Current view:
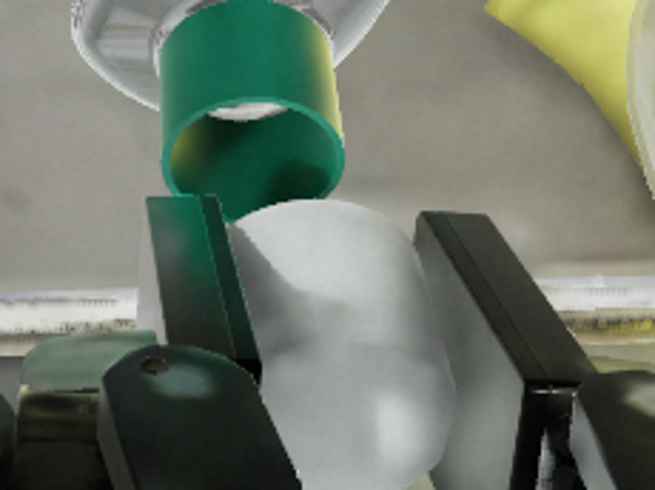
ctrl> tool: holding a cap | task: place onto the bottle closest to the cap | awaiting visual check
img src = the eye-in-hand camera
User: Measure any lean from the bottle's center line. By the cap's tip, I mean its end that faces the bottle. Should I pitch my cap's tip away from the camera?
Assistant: No.
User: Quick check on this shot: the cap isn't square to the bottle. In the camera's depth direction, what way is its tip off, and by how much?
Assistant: Away from the camera, 5°
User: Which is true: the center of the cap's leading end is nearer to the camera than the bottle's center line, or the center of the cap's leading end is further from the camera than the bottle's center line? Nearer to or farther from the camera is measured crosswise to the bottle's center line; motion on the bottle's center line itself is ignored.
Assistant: nearer
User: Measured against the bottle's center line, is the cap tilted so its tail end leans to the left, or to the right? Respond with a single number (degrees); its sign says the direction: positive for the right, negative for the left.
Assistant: 4
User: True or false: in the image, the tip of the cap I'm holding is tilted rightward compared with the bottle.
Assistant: False
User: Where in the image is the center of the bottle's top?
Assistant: x=252, y=163
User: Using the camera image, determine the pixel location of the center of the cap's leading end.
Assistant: x=305, y=284
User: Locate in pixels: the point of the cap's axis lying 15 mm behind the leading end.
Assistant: x=328, y=399
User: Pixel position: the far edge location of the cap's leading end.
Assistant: x=312, y=364
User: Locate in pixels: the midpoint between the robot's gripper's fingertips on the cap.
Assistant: x=299, y=311
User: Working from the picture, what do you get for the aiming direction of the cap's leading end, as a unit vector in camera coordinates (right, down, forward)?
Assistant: [0.00, -0.57, 0.82]
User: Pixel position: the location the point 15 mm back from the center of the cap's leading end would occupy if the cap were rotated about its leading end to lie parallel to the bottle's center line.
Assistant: x=318, y=410
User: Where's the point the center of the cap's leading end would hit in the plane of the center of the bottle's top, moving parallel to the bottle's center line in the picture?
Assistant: x=290, y=142
